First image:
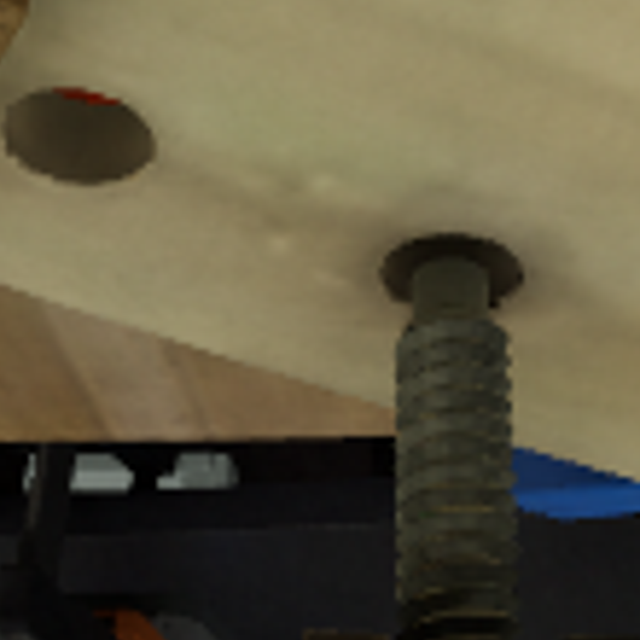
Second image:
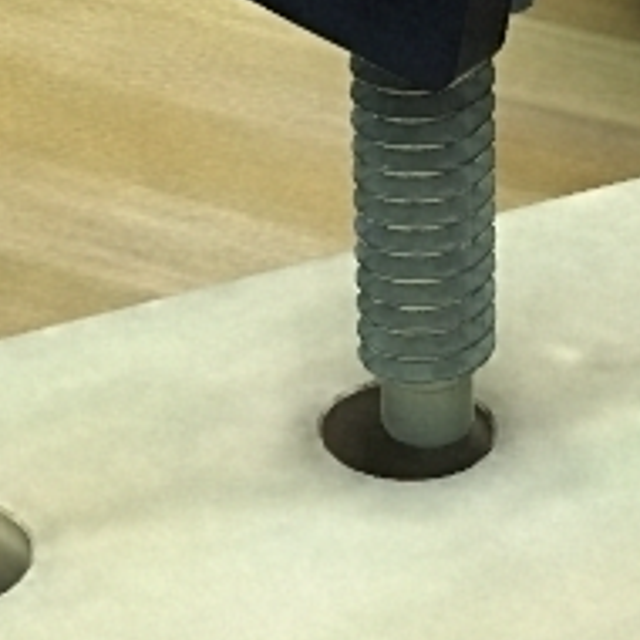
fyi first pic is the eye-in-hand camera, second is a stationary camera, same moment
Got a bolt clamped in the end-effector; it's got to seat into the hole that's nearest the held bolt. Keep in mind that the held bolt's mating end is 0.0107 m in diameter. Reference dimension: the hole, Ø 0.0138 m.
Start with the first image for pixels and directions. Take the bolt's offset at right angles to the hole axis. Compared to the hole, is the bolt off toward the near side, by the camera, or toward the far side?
Toward the near side, 1.9 mm.

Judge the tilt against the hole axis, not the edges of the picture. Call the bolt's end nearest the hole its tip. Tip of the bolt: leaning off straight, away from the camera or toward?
Toward

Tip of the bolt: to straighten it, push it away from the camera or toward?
Away

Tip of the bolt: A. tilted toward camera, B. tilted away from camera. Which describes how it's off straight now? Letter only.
A
